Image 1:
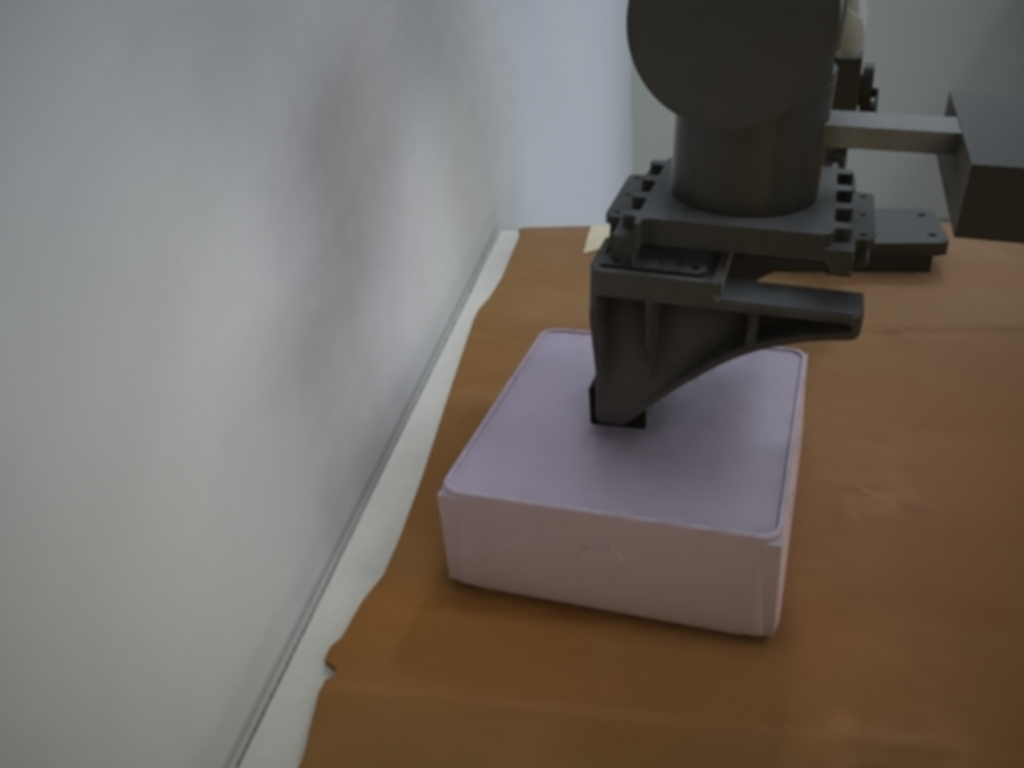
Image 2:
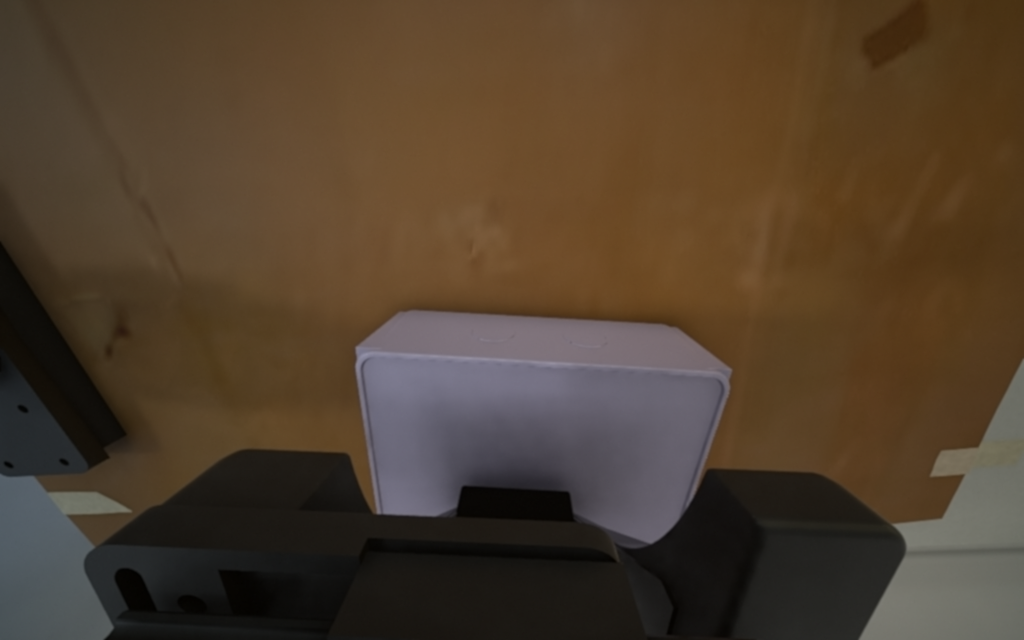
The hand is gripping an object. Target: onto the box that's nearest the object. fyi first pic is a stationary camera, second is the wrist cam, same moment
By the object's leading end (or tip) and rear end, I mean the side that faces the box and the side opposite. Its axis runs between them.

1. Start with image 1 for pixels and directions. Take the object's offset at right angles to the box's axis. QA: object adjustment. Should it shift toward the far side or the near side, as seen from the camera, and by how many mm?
Near side, 8.1 mm
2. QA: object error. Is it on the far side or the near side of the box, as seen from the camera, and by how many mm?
Far side, 8.1 mm
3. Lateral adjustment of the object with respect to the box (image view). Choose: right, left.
Right
